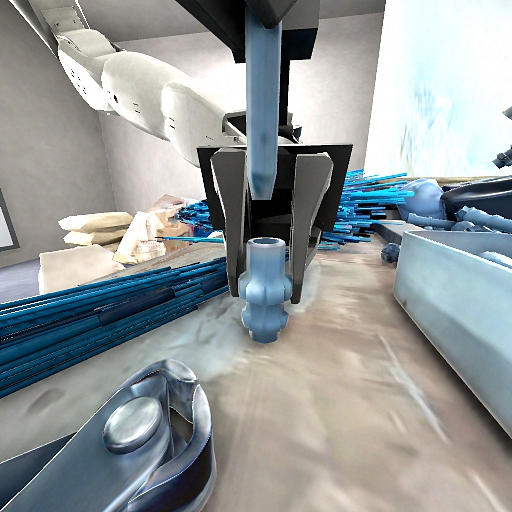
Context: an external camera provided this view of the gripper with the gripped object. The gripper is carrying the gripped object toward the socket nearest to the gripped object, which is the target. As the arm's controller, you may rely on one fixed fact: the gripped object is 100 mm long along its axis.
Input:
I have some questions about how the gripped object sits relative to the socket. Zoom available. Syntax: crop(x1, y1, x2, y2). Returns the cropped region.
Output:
crop(170, 70, 390, 290)
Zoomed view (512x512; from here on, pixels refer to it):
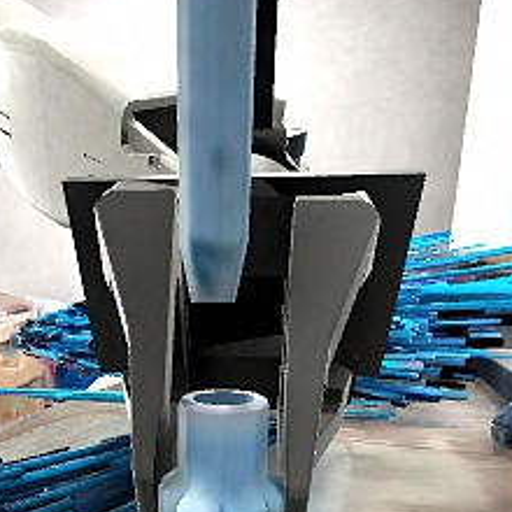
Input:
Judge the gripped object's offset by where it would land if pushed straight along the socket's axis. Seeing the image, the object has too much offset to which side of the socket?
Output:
The left
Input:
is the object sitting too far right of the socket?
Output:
no
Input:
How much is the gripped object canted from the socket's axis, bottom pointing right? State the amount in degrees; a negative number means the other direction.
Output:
-1
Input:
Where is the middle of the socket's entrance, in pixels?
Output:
[223, 398]
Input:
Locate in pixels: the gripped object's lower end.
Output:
[212, 301]
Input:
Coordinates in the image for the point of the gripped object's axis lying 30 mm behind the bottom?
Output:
[215, 77]
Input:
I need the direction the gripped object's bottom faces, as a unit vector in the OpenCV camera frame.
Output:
[-0.01, 0.96, 0.27]
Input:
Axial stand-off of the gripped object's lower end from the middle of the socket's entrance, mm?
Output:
16 mm
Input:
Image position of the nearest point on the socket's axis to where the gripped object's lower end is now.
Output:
[224, 301]
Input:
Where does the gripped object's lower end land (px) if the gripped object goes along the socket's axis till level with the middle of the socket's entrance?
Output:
[212, 400]
